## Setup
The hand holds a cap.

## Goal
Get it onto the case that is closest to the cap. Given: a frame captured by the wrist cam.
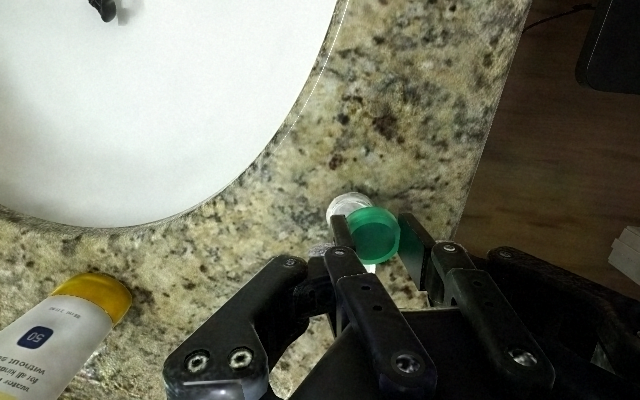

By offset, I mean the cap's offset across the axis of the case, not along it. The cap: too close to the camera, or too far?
Too close

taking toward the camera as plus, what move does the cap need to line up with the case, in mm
-6 mm

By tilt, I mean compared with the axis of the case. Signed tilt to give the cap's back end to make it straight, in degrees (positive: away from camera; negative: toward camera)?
-8°

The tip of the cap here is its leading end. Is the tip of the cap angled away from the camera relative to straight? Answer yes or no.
no

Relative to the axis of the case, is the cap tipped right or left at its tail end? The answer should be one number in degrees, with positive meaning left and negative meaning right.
-3

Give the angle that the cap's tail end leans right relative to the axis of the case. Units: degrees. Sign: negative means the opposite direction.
3

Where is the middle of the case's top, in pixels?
(352, 220)

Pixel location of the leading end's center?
(368, 231)

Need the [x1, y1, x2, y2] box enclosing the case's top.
[330, 200, 374, 240]

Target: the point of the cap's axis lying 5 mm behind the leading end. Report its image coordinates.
(370, 237)

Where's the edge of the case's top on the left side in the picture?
(330, 224)

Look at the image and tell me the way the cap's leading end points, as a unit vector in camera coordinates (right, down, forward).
[-0.06, -0.50, 0.86]

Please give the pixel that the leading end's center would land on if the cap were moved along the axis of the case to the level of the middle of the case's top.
(363, 209)

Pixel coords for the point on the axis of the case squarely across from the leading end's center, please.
(356, 244)
